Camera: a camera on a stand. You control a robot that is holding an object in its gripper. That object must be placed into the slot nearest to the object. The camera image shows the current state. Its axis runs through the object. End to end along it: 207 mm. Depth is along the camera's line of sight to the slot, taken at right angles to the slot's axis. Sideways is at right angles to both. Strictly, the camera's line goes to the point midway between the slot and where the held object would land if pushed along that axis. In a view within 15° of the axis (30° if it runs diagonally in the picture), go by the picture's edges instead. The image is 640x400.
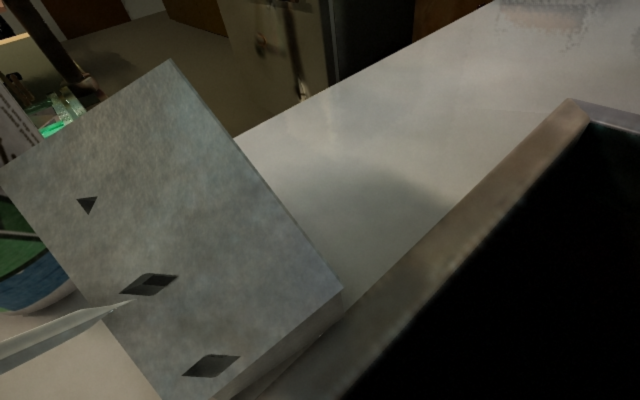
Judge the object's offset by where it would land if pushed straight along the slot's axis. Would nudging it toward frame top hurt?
No
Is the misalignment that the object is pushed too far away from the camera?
Yes
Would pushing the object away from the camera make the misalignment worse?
Yes
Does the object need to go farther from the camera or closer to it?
Closer to the camera, by 7.1 mm.
